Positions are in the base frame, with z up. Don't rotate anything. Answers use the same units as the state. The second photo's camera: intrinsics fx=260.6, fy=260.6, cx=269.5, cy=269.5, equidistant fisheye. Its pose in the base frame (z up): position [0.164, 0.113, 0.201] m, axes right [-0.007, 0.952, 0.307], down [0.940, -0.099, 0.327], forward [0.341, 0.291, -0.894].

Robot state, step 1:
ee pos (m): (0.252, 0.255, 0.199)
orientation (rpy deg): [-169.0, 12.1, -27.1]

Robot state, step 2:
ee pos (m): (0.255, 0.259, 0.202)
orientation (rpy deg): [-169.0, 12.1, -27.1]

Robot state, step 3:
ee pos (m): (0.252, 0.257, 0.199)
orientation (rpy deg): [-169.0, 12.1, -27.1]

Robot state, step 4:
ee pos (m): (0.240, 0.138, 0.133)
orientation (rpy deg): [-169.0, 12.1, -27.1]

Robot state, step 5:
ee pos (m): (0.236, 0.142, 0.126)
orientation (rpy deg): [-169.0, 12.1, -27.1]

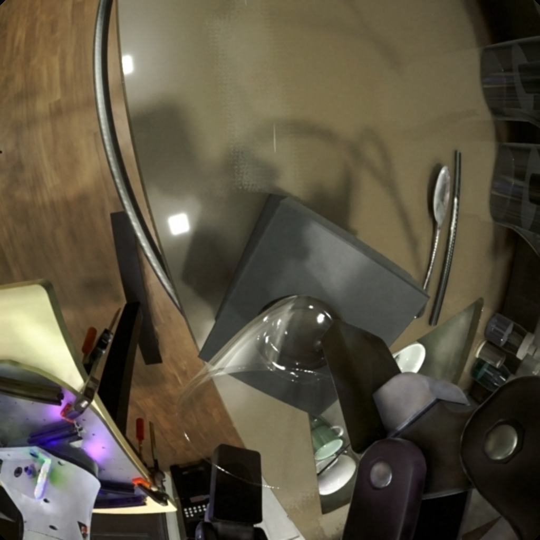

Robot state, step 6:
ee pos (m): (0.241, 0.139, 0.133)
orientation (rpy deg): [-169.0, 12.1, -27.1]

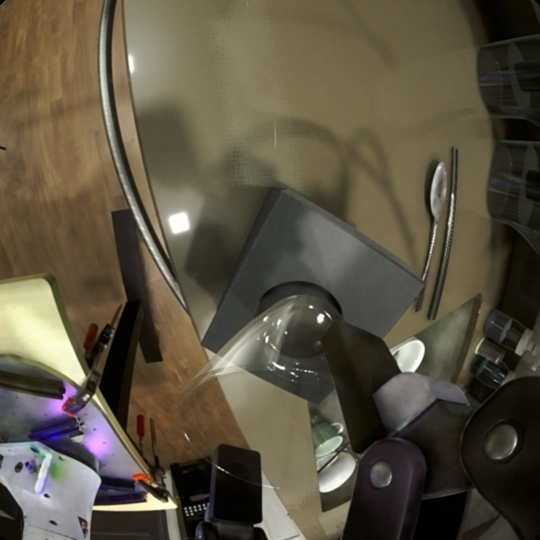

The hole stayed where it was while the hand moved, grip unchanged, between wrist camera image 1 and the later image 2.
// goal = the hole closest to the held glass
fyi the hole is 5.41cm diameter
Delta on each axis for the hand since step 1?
(-0.011, -0.116, -0.066)
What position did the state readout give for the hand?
(0.241, 0.139, 0.133)
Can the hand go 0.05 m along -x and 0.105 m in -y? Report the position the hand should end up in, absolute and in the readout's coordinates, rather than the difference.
(0.191, 0.034, 0.133)
